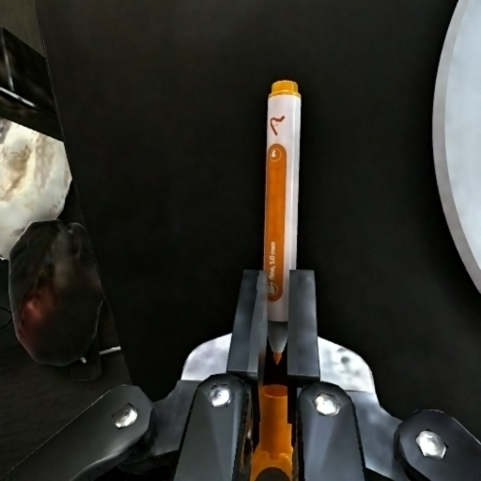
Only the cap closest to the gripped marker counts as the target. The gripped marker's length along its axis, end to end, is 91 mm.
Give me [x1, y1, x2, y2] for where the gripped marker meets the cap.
[180, 250, 360, 430]
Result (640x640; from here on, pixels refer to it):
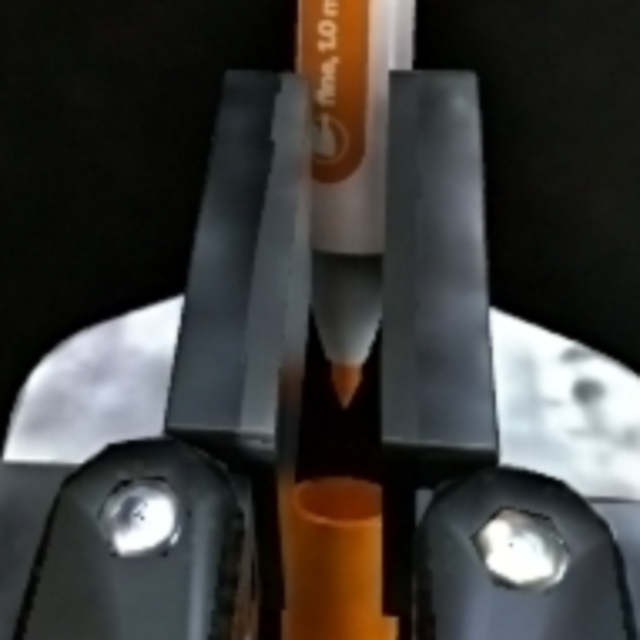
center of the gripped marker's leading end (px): (344, 411)
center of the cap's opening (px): (342, 500)
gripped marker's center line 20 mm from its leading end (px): (350, 197)
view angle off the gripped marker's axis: 69°
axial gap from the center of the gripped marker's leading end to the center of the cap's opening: 7.3 mm
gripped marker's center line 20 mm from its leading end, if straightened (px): (349, 196)
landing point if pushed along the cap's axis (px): (342, 489)
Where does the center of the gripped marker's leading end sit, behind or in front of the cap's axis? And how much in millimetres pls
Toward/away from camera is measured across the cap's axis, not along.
2.3 mm behind
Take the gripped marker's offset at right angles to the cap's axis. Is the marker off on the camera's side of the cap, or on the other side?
the other side
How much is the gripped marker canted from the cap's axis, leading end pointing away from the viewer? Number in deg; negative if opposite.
1
